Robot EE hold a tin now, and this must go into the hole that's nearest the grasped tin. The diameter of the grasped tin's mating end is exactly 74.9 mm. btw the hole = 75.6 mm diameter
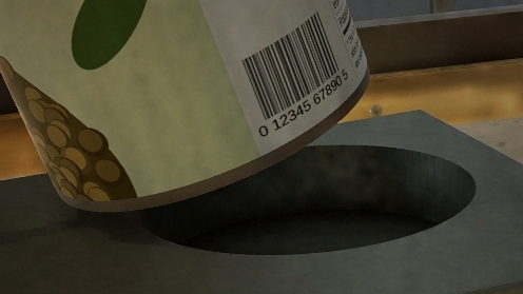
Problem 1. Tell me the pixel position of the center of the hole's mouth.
(306, 194)

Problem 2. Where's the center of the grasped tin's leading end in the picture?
(213, 127)

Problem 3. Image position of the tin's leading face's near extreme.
(217, 189)

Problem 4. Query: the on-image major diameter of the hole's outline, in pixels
339 px

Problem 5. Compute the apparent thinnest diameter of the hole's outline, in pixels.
107 px

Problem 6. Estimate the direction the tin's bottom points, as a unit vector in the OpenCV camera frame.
[0.33, 0.86, 0.39]

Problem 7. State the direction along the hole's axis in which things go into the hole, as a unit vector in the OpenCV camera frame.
[0.07, 0.95, 0.31]

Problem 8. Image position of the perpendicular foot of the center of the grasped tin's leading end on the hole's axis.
(301, 128)

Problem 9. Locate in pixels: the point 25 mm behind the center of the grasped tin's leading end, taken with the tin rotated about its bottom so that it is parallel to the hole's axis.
(202, 17)

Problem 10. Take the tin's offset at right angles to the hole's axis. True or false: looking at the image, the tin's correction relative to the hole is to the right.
True

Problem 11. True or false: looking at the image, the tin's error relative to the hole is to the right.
False

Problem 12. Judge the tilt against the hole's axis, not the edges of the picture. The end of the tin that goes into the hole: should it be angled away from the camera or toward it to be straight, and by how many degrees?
Toward the camera, 5°

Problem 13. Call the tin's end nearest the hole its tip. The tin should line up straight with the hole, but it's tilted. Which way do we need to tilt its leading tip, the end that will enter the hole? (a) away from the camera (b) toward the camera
b

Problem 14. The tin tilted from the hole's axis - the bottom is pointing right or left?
Right

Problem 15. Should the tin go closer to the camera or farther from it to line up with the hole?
Closer

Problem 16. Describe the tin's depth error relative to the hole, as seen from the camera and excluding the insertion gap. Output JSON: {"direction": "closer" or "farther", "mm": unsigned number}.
{"direction": "farther", "mm": 7.3}

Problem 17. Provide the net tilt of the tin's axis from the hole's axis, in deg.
16°
